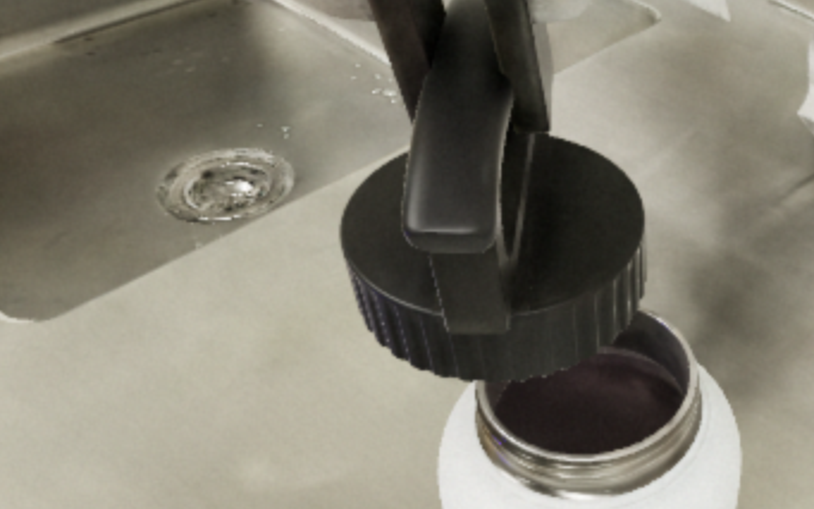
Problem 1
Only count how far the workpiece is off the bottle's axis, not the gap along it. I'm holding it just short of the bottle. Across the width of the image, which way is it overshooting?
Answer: To the left.
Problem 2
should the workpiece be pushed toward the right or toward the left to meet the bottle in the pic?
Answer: toward the right
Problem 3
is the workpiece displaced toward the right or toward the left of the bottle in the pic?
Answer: toward the left
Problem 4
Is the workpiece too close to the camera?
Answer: No.
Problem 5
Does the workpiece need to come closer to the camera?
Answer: Yes.
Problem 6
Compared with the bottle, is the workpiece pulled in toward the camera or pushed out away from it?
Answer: Pushed out
